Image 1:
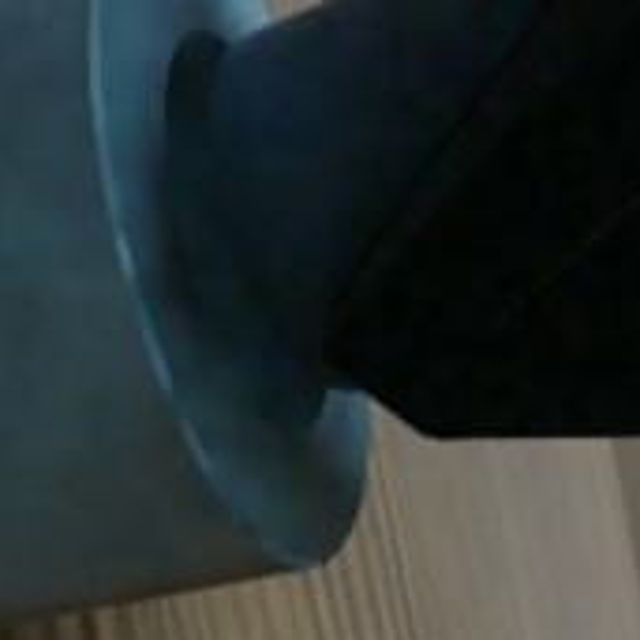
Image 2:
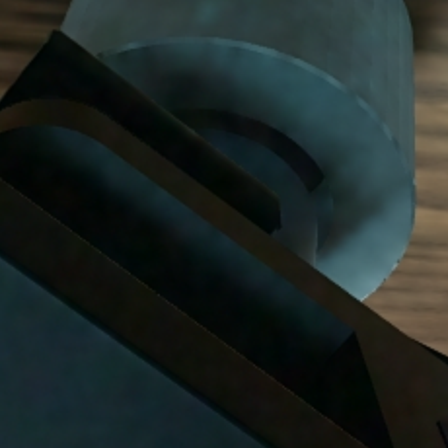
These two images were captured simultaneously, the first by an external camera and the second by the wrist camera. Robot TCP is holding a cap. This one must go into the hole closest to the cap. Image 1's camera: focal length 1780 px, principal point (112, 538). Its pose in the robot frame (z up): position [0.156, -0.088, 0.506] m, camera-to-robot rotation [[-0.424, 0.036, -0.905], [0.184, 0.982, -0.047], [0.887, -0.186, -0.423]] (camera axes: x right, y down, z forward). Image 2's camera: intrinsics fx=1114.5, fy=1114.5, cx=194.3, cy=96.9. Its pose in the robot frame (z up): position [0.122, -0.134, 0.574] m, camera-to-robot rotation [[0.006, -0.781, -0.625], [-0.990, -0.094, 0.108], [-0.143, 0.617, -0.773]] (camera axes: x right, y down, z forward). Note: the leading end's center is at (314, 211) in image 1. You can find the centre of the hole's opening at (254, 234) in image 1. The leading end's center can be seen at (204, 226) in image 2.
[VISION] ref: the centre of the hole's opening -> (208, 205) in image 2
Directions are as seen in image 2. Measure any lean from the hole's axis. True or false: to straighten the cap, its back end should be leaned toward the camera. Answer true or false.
false
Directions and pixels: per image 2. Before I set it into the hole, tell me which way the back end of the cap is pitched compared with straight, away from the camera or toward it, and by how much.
Toward the camera by 11°
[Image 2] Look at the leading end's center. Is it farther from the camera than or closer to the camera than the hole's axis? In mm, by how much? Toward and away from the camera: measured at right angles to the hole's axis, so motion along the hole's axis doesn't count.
Closer, 2 mm
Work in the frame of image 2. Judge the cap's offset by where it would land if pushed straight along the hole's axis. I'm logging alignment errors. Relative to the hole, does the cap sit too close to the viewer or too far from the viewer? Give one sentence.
It sits too close to the viewer.
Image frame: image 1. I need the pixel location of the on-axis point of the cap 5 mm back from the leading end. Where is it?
(364, 193)
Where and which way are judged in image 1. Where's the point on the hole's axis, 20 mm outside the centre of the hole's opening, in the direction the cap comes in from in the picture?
(473, 173)
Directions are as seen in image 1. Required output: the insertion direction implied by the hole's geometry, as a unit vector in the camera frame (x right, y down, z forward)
[-0.89, 0.19, 0.42]
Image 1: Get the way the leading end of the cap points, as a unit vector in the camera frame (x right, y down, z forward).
[-0.79, 0.19, 0.59]
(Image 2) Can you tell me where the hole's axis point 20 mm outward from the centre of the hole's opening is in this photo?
(189, 307)
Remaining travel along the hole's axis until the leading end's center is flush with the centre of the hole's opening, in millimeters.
6 mm
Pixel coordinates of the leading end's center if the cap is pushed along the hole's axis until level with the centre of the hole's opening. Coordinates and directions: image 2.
(210, 196)
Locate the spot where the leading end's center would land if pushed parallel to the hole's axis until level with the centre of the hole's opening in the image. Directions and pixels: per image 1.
(247, 230)
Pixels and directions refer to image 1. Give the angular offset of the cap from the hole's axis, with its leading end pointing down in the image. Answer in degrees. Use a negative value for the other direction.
3
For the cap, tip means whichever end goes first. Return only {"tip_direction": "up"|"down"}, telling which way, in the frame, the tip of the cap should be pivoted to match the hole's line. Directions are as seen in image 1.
{"tip_direction": "up"}
